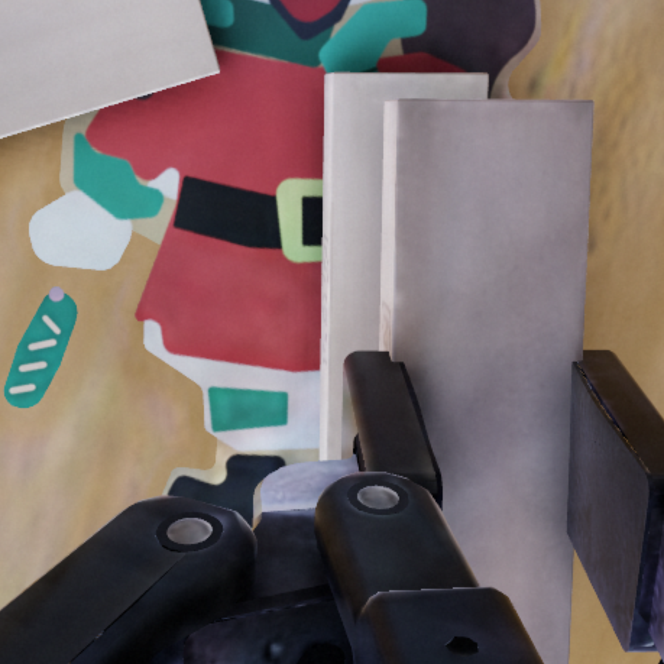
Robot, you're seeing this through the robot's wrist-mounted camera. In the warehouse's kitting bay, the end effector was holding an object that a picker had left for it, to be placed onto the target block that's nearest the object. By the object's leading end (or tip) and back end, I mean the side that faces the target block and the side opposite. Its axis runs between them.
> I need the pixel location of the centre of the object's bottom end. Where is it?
[466, 382]

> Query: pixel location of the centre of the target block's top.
[404, 315]

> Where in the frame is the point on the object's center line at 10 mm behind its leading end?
[479, 399]

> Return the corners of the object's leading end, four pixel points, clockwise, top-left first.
[384, 100], [565, 100], [542, 646], [373, 646]

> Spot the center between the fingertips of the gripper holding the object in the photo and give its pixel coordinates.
[473, 415]

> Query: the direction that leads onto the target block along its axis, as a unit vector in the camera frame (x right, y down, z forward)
[-0.02, -0.17, 0.98]

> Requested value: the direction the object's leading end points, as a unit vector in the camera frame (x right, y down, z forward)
[-0.01, -0.15, 0.99]

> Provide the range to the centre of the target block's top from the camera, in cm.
20.3 cm

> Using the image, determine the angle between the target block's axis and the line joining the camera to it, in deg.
13

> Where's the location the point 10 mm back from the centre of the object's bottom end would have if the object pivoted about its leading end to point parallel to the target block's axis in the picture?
[480, 400]

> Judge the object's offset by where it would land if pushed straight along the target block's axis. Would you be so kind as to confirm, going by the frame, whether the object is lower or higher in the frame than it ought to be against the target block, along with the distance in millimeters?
Lower, 4.2 mm

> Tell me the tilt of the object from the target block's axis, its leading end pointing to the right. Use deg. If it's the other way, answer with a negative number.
1

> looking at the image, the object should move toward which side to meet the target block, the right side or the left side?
the left side
